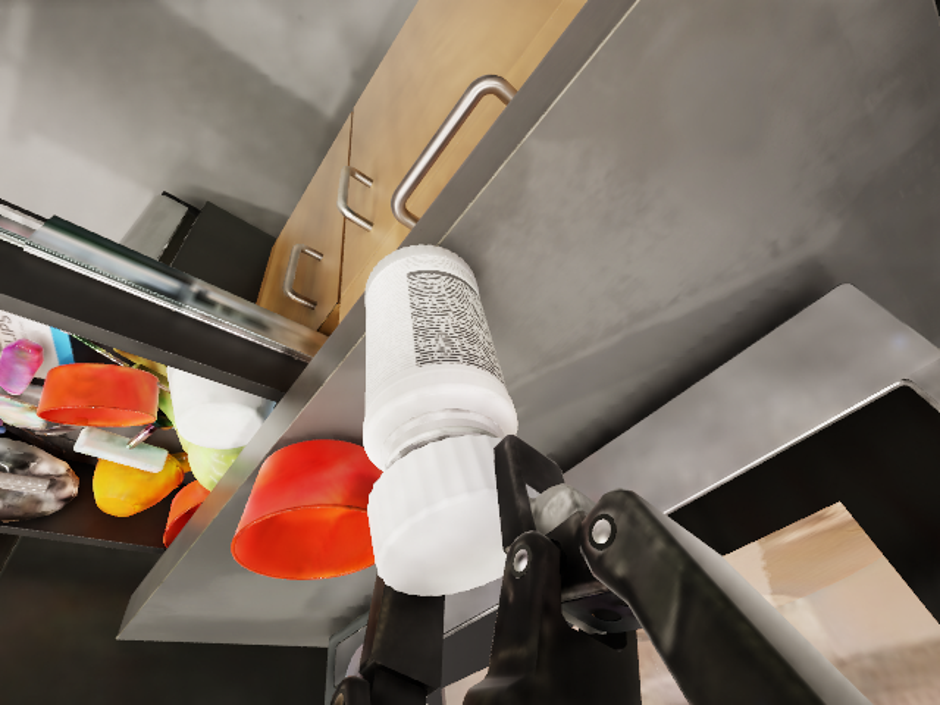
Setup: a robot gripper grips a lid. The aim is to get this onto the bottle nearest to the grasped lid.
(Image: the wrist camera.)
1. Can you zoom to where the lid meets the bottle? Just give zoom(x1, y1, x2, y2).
zoom(350, 330, 630, 610)
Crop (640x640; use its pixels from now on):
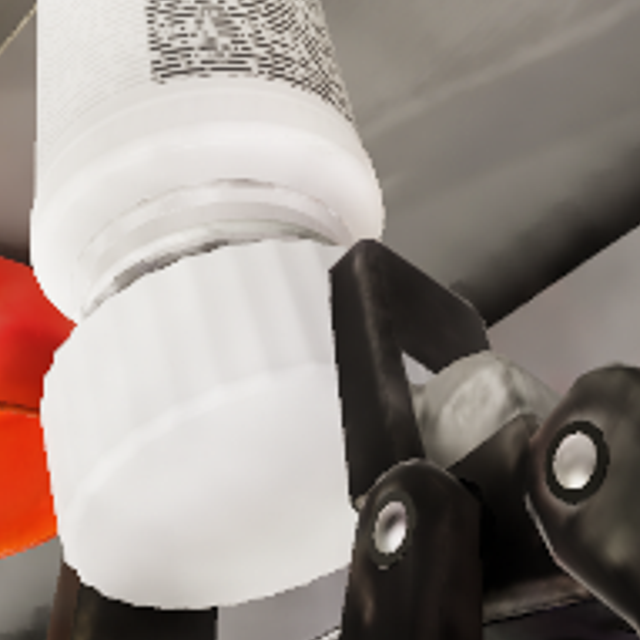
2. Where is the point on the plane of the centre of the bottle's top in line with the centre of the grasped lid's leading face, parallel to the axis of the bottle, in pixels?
(227, 333)
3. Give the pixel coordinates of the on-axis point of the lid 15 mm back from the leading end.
(261, 471)
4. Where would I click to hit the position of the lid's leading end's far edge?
(248, 470)
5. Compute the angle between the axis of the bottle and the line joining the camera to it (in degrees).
59°
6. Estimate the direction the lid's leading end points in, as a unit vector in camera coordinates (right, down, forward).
[-0.27, -0.59, 0.76]
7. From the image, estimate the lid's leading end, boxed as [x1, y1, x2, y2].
[40, 238, 410, 483]
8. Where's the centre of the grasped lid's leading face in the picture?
(232, 371)
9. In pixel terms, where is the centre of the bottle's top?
(223, 332)
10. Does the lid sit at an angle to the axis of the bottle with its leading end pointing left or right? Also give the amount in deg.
Left, 6°
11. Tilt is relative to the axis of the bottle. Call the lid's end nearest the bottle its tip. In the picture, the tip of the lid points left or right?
left
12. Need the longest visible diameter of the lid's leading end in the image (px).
384 px
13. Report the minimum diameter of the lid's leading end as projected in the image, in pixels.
222 px
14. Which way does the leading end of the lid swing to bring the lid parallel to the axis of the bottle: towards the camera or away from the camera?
Towards
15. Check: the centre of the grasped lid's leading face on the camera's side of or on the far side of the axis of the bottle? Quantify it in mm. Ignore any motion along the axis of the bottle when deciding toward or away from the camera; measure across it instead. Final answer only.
Far side, 0.4 mm
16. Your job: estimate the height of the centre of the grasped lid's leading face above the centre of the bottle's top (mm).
6.0 mm
